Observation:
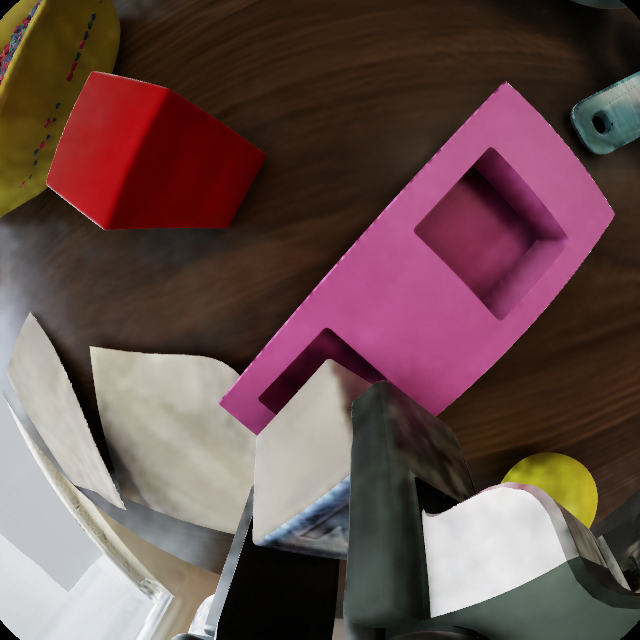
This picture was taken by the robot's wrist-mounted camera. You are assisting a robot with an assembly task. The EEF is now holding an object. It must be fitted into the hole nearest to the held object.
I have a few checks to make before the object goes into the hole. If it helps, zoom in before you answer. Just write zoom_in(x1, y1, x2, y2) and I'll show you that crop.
zoom_in(120, 230, 470, 580)
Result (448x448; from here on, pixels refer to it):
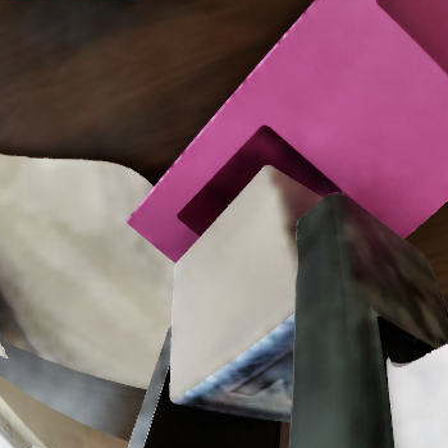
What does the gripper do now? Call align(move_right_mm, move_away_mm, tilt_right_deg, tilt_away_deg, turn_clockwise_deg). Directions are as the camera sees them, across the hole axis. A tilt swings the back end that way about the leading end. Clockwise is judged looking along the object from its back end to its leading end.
align(-2.0, -1.3, -18, -6, 2)
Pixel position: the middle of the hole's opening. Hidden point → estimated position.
(274, 222)
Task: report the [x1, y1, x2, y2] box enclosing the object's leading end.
[173, 159, 378, 310]
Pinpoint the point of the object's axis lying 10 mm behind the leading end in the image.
(290, 289)
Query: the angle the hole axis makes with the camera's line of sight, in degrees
32°
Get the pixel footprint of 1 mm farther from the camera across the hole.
4.2
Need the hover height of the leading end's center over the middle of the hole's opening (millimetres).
7.1 mm
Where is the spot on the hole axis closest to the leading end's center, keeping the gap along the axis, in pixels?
(269, 241)
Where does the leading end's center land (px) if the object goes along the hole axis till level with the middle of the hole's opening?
(282, 229)
